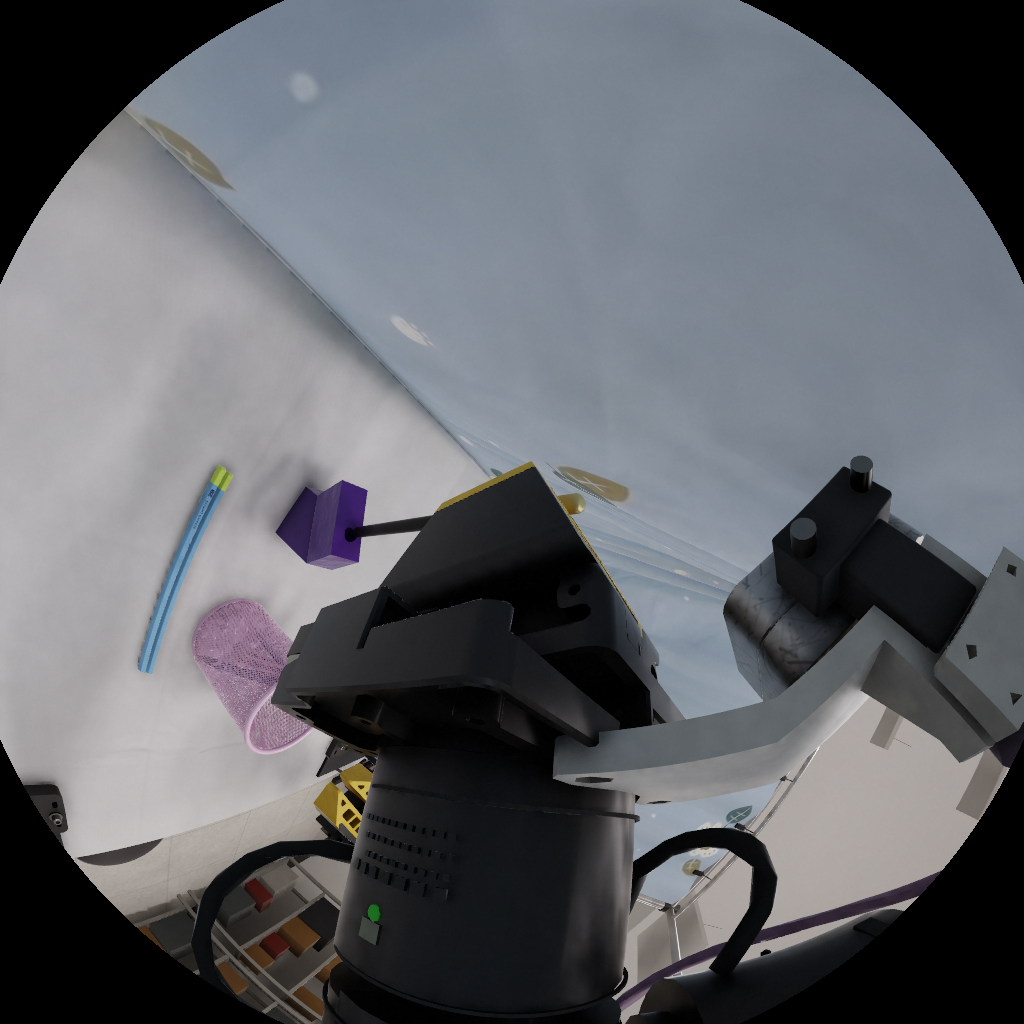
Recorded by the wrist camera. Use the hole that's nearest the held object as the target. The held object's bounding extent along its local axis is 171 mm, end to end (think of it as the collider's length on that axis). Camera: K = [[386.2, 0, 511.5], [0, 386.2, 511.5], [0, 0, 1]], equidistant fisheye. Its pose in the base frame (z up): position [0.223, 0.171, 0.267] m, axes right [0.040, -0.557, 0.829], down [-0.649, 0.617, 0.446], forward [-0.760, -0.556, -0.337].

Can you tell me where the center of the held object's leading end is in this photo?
(358, 532)
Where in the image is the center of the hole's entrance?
(350, 534)
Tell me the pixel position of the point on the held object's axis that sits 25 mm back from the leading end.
(375, 530)
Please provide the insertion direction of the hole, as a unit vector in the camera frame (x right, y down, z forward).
[-0.80, 0.24, 0.55]
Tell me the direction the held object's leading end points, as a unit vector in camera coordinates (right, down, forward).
[-0.74, 0.10, 0.67]
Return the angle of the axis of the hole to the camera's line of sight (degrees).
33
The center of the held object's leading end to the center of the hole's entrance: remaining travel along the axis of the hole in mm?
3.7 mm
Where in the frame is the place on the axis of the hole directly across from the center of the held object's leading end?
(353, 533)
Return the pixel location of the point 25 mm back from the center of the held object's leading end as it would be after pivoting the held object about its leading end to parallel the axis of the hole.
(379, 524)
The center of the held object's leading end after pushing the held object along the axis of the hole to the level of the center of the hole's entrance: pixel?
(355, 533)
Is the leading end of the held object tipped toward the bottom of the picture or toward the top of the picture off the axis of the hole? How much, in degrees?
6° up
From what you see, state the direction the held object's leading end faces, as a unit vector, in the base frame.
[-0.60, 0.10, -0.79]
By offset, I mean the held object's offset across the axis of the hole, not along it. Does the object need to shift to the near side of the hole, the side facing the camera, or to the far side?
near
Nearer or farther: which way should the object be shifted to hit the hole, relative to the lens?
Nearer
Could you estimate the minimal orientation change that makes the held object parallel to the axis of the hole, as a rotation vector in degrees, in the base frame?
[9, 2, -7]
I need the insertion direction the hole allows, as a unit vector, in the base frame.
[-0.60, 0.29, -0.74]
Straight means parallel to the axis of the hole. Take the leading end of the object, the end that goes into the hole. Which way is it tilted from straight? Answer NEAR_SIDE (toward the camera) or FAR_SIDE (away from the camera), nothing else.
FAR_SIDE
